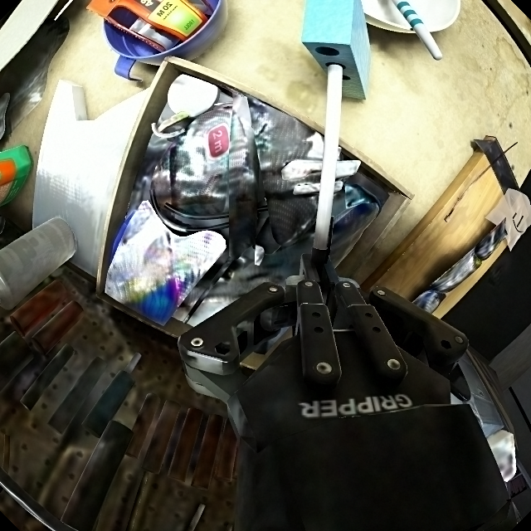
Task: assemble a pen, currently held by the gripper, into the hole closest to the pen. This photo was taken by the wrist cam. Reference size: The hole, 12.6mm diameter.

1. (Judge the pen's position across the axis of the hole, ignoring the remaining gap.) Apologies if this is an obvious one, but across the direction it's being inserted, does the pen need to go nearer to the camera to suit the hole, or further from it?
further
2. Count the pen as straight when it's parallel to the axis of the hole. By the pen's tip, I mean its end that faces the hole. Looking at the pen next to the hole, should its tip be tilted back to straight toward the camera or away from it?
Its tip should be tilted back toward the camera.
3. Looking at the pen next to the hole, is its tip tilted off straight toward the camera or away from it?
Its tip is tilted off away from the camera.
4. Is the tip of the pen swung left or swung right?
It's swung left.
